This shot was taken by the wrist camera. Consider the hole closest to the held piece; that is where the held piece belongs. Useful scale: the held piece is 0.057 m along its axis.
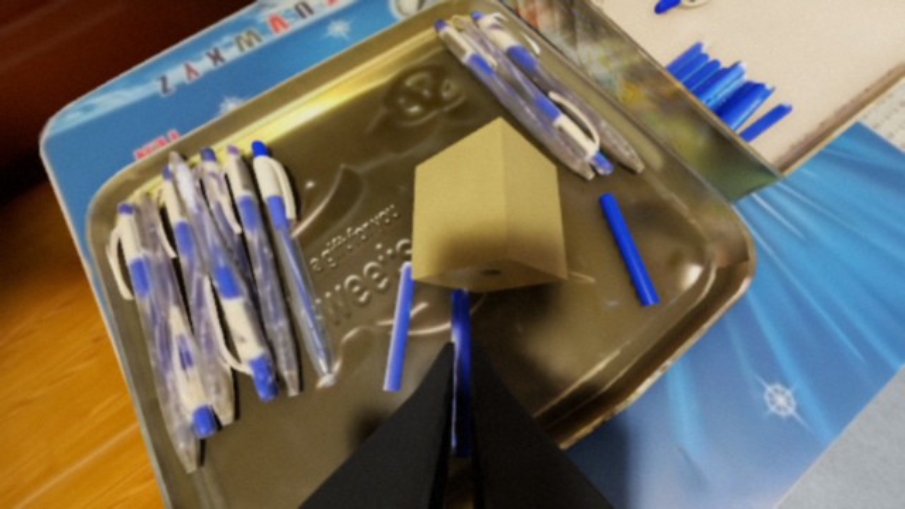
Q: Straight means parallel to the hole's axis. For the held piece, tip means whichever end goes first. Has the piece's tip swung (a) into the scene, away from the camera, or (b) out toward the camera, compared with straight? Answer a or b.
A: b
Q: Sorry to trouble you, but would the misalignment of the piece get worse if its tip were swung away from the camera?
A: No
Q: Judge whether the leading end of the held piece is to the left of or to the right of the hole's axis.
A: left
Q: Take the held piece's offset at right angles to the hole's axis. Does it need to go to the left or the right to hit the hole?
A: right
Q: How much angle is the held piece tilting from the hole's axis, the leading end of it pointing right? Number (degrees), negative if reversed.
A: 0
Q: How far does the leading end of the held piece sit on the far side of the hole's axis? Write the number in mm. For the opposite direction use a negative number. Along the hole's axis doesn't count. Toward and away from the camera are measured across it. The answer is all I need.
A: 7.9
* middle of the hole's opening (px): (490, 272)
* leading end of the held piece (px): (460, 288)
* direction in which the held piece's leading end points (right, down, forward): [0.00, -0.99, 0.14]
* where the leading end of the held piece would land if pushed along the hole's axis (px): (460, 278)
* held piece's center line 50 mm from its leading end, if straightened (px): (460, 440)
